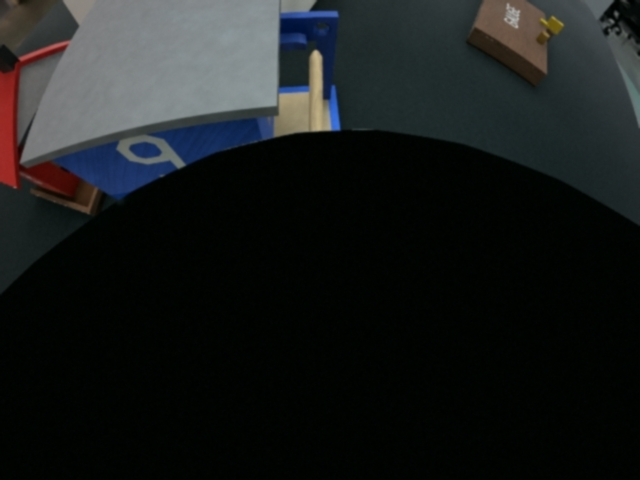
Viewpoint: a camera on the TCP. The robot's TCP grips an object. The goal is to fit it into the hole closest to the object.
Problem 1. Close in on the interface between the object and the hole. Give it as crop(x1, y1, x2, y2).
crop(260, 0, 360, 100)
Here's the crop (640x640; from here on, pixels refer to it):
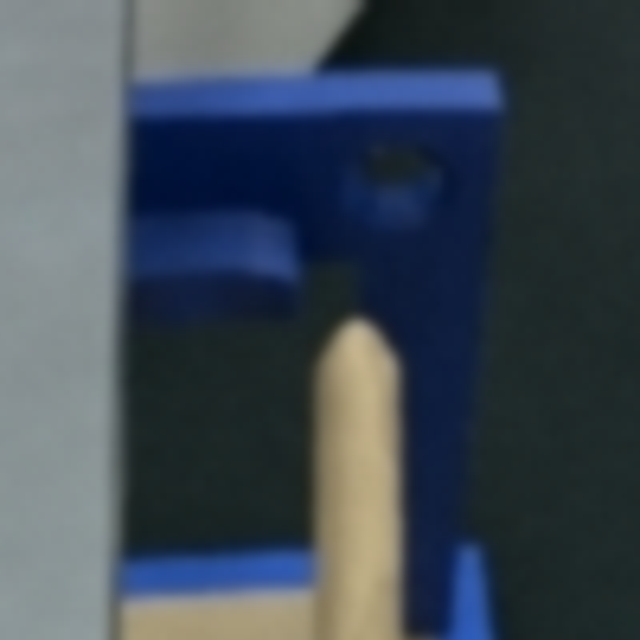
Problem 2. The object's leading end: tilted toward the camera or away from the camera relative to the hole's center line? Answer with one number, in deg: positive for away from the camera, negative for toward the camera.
-10
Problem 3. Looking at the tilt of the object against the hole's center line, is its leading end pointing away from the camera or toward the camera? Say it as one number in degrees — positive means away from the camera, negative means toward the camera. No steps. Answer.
-10
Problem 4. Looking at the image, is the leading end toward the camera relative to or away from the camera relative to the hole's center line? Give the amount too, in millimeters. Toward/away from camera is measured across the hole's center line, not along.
toward, 2.5 mm
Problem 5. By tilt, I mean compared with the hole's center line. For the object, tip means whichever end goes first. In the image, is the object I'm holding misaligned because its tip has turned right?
Yes
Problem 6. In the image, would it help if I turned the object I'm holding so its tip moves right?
No
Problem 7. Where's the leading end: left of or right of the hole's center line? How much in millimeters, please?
left, 5.7 mm
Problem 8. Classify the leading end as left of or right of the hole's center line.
left
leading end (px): (357, 329)
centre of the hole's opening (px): (397, 187)
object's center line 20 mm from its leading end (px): (357, 488)
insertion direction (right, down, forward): [-0.06, -0.98, 0.18]
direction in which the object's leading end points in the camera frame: [0.00, -1.00, 0.00]
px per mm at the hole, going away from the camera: 6.6
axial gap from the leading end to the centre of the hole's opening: 27.0 mm
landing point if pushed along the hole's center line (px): (343, 175)
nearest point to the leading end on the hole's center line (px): (415, 341)
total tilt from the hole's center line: 11°
